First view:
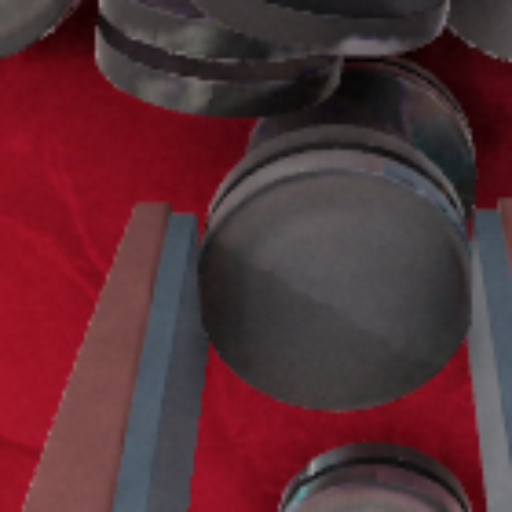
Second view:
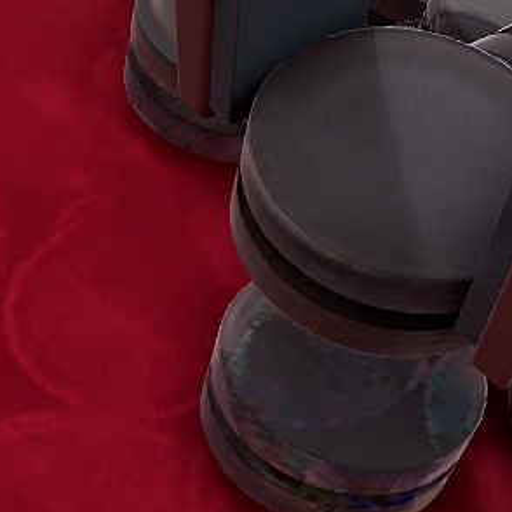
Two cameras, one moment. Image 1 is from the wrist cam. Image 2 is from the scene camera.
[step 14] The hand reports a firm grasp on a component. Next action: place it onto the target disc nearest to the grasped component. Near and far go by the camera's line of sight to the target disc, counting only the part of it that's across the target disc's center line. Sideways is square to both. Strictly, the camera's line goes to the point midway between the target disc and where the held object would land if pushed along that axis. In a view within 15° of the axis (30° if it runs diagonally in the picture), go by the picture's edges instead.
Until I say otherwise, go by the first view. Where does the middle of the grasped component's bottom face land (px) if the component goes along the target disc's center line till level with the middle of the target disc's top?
(343, 195)
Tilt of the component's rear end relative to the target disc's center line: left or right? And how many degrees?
4 degrees right
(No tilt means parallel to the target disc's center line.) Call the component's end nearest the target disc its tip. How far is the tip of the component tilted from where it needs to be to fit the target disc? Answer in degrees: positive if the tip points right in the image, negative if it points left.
-4°
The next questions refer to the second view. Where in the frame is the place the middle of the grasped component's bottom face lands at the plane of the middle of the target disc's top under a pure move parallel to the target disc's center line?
(333, 352)
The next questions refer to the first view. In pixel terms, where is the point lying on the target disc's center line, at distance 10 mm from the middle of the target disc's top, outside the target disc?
(355, 207)
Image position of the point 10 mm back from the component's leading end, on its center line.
(335, 284)
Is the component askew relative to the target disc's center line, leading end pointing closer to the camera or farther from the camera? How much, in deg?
6 degrees closer
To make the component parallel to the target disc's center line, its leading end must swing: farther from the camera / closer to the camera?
farther
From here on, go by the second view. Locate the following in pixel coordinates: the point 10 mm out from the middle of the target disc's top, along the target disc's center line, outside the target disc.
(378, 300)
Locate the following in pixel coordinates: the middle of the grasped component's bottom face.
(382, 230)
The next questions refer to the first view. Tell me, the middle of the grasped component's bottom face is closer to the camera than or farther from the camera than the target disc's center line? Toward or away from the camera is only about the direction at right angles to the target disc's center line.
farther
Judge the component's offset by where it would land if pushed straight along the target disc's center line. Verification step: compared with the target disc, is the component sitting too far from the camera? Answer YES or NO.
YES
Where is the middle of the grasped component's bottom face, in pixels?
(335, 245)
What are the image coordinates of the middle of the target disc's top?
(358, 184)
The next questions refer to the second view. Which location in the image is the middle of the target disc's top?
(354, 358)
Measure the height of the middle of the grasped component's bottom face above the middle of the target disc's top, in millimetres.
20.0
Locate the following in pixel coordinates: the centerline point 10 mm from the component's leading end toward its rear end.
(407, 166)
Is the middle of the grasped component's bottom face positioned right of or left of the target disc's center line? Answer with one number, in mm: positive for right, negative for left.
-2.6
